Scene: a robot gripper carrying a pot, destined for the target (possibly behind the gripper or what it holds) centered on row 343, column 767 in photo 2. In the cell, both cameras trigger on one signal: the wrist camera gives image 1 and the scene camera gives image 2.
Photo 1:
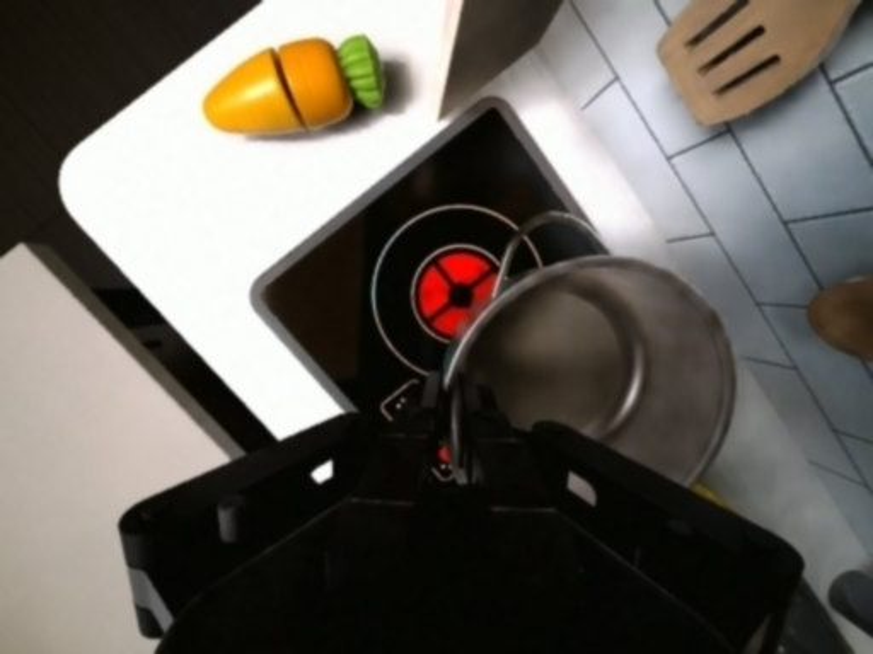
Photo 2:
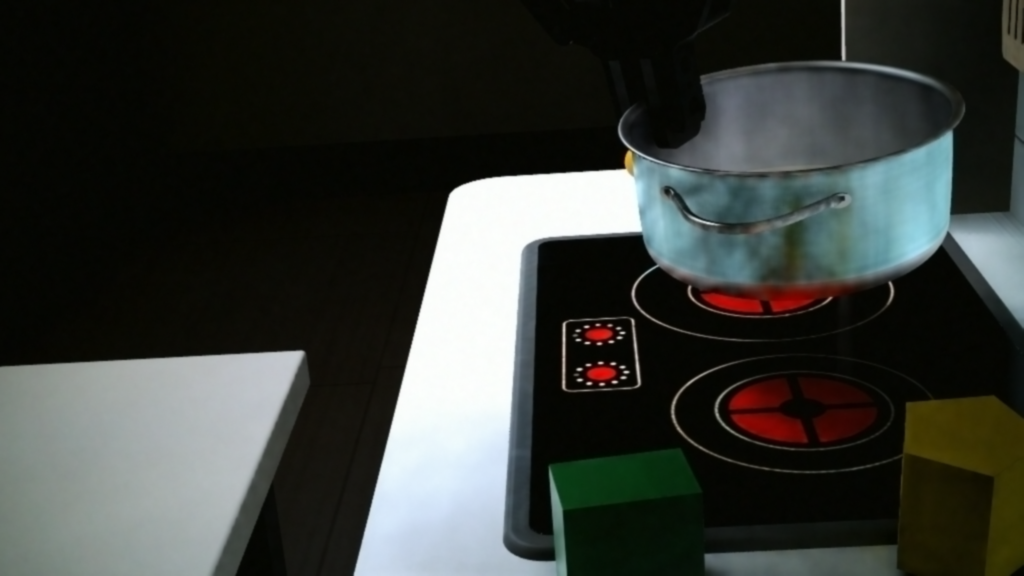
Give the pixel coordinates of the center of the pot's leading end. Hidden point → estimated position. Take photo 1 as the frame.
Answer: (543, 370)
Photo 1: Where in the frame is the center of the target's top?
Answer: (508, 368)
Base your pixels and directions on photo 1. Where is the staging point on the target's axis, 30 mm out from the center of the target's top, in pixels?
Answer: (524, 380)
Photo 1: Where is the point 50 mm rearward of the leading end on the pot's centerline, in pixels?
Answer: (590, 408)
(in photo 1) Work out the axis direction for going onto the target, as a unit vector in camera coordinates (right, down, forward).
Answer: [-0.10, -0.11, 0.99]
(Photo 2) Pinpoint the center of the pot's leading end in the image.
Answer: (794, 245)
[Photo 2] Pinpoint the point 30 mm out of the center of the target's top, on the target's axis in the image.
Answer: (767, 270)
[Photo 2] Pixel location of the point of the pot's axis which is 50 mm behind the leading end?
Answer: (787, 119)
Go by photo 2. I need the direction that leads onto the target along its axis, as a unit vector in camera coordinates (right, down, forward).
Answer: [0.07, 0.93, 0.37]
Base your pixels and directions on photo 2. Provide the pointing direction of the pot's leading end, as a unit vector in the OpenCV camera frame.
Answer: [0.13, 0.90, 0.42]
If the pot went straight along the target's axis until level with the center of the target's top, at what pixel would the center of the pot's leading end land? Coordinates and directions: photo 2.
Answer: (794, 340)
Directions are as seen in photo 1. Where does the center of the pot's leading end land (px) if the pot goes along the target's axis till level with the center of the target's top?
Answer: (520, 357)
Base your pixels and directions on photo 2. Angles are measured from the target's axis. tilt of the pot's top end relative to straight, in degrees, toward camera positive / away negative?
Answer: +4°
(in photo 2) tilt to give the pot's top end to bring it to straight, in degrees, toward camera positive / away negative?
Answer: -4°
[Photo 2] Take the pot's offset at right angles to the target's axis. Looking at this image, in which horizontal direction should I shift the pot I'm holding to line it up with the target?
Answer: To the left.
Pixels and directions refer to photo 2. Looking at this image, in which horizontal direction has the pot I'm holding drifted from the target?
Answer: To the right.
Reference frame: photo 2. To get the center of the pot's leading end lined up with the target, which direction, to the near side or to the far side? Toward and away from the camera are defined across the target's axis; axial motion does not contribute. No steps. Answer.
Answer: Near side
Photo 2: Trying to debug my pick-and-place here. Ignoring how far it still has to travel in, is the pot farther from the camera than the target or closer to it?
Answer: Farther
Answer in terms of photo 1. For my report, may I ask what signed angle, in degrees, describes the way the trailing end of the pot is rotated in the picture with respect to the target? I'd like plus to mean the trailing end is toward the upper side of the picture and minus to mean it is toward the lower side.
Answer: -5°
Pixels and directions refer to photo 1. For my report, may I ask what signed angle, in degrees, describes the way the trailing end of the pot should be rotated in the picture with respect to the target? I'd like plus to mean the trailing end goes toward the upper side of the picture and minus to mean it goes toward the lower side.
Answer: +5°
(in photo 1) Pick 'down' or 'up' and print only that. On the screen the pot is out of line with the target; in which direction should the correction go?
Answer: down
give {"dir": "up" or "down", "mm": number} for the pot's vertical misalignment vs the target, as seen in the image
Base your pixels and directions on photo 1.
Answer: {"dir": "up", "mm": 7}
